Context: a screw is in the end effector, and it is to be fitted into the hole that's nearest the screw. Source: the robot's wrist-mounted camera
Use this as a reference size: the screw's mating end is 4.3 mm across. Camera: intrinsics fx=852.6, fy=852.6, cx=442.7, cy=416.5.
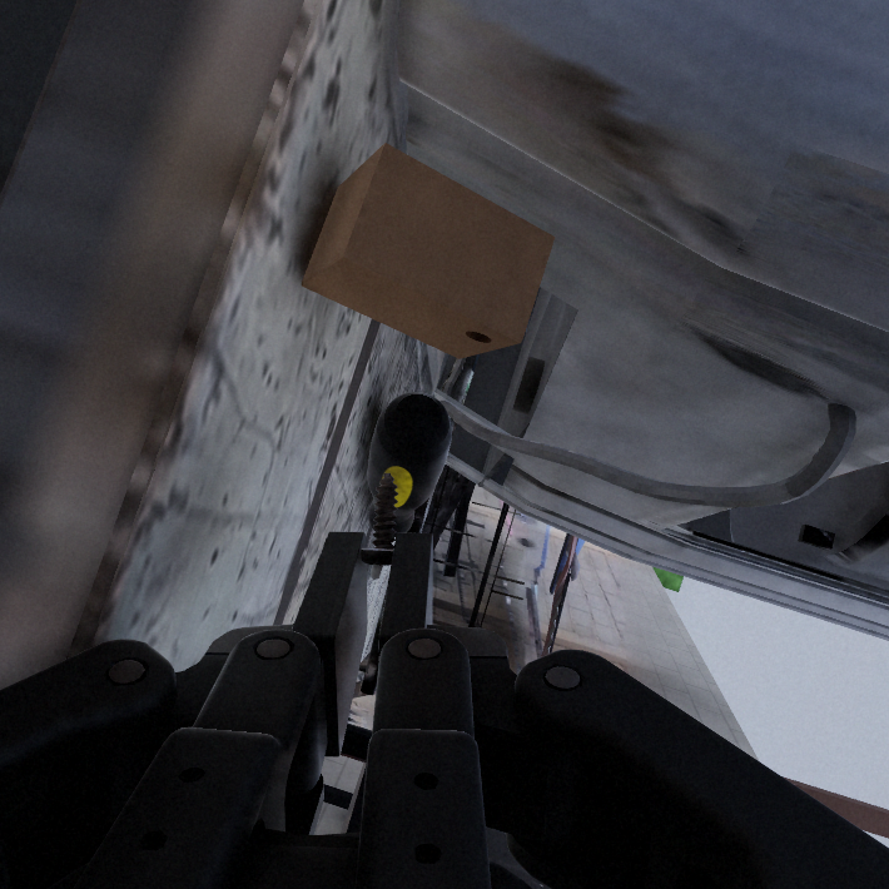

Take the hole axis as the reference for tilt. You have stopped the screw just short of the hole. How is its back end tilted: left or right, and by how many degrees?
Right, 15°

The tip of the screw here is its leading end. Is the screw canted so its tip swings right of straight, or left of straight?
Left

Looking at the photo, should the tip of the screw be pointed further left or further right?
It should be pointed further right.

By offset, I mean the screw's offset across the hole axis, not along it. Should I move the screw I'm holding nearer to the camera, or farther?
I should move it nearer.

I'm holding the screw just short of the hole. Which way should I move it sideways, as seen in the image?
Right.
